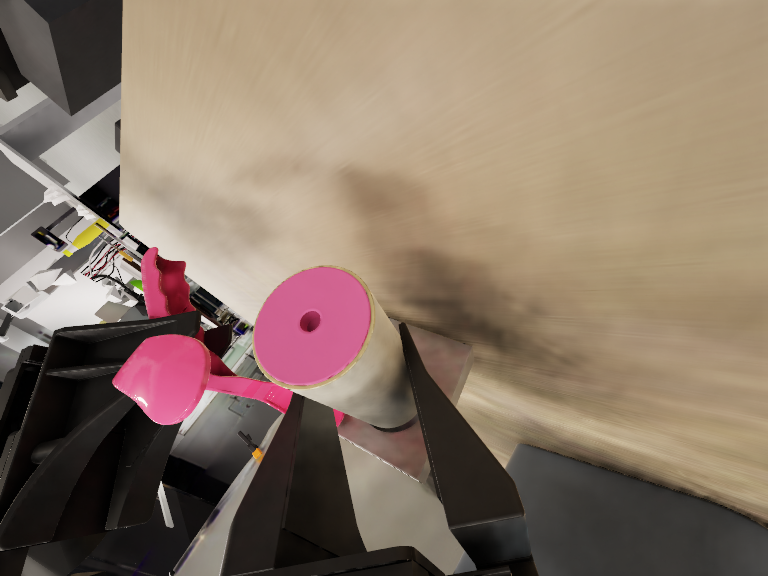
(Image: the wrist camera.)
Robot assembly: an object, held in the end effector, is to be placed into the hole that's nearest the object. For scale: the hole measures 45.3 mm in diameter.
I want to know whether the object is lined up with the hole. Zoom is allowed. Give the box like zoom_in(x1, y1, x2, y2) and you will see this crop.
zoom_in(230, 160, 540, 470)
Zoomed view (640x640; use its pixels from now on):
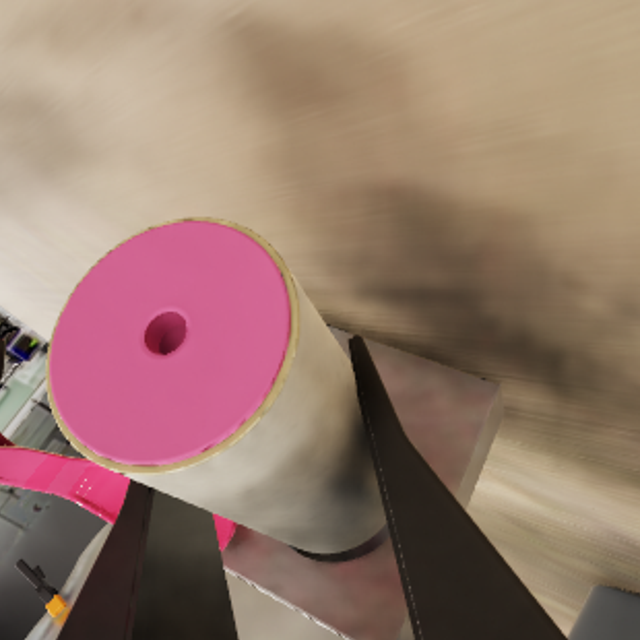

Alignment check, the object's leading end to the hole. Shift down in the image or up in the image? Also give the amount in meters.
0.004 m up

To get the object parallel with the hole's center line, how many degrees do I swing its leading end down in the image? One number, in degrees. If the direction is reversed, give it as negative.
+6

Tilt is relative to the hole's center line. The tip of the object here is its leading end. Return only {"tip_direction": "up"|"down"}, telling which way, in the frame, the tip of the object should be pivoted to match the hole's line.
{"tip_direction": "down"}

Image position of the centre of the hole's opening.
[335, 484]

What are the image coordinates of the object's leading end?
[328, 470]

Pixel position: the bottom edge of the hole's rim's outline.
[337, 562]

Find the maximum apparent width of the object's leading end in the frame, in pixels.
161

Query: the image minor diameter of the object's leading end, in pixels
150

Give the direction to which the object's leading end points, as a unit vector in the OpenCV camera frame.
[0.27, 0.46, 0.85]

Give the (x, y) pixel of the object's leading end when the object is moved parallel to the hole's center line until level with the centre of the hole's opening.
[347, 496]

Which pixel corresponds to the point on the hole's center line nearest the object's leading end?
[315, 457]

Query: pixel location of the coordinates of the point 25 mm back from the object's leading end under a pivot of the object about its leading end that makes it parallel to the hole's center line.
[303, 437]

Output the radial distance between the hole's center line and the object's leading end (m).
0.005
